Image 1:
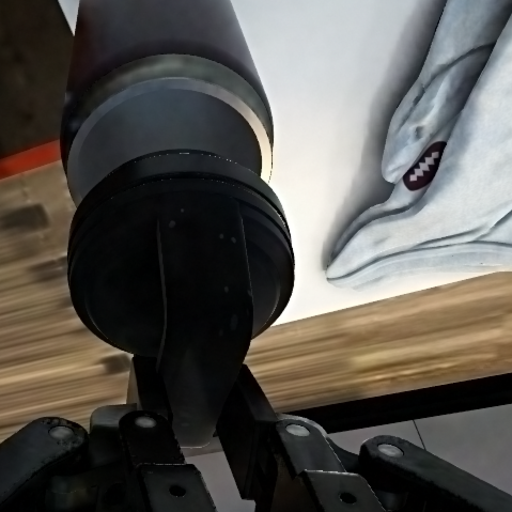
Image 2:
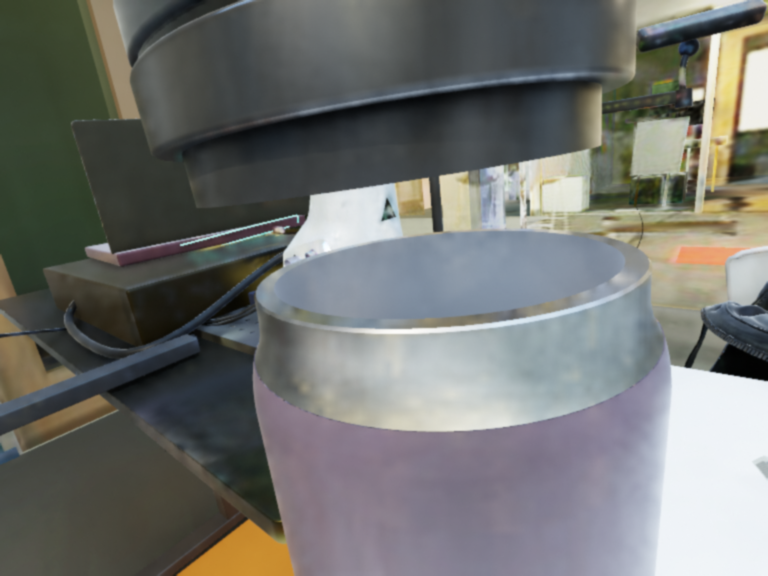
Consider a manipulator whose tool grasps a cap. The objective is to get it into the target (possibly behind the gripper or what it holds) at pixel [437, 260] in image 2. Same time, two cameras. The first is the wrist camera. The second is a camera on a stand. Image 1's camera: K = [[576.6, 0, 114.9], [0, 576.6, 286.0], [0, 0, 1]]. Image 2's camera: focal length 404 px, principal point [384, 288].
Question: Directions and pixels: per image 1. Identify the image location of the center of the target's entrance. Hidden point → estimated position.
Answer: [168, 176]

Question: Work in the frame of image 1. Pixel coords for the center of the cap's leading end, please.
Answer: [175, 229]

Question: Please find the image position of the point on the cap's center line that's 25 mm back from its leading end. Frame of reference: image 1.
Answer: [179, 278]

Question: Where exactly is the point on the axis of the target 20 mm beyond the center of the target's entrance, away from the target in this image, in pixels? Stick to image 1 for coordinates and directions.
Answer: [171, 208]

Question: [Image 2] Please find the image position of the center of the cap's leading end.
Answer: [392, 174]

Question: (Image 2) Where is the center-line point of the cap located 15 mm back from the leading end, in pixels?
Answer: [380, 88]

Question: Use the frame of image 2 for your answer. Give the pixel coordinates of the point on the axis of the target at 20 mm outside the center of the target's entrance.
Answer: [430, 164]

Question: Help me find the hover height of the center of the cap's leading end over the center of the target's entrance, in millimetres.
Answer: 19.0

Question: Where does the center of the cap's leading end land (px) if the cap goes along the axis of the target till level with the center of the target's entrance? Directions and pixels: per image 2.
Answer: [402, 271]

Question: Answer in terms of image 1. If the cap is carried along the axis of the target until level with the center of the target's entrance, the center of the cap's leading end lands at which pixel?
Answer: [172, 198]

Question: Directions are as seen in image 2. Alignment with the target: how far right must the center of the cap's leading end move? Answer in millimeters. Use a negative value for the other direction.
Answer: +7.5

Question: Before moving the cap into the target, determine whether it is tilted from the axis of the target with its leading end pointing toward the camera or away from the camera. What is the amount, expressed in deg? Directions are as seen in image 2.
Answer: 1° away

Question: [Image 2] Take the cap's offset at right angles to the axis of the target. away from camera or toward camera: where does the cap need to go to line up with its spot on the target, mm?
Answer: away from camera, 7.4 mm

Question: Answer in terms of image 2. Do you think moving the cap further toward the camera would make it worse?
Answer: Yes

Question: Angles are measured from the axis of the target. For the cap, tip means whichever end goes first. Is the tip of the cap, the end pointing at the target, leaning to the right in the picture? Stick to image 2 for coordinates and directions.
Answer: Yes

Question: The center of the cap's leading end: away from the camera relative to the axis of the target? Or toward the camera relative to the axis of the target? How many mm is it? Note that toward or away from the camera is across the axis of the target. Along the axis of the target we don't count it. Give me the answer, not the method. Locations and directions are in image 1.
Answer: 10.5 mm away

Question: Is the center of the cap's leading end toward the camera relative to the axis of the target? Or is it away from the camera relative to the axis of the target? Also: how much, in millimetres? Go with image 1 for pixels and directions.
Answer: 10.5 mm away
